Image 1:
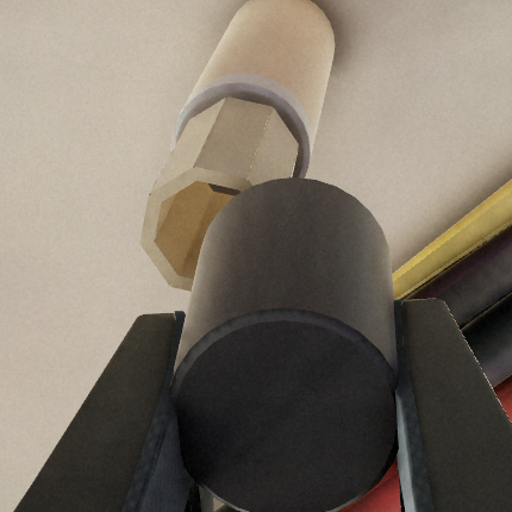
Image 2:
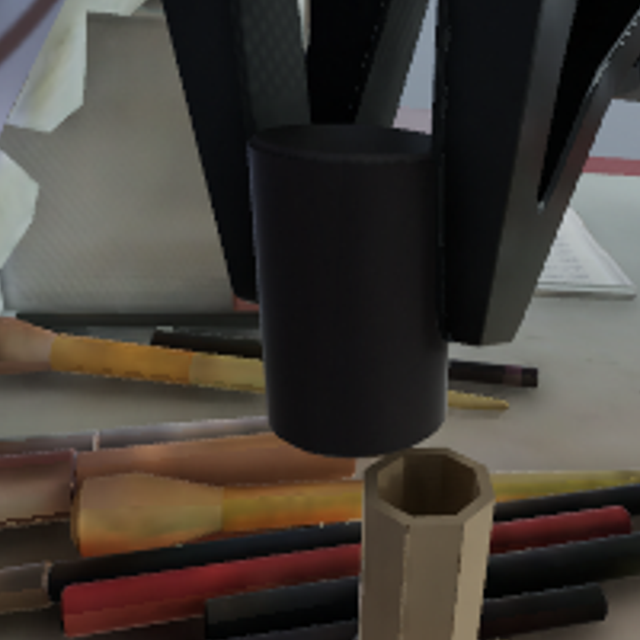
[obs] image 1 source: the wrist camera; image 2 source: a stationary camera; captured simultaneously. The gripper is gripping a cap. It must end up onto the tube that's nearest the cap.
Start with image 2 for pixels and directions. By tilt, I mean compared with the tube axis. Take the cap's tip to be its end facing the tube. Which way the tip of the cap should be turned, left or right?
It should be turned to the left.
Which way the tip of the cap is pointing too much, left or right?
It points too much to the right.
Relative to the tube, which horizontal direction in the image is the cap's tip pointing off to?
Right
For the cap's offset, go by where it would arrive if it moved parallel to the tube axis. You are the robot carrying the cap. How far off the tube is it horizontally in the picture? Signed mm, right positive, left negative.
-7.8 mm
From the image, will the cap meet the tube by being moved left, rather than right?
No
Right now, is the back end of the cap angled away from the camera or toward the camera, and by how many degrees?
Away from the camera, 3 degrees
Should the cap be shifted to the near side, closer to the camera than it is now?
Yes
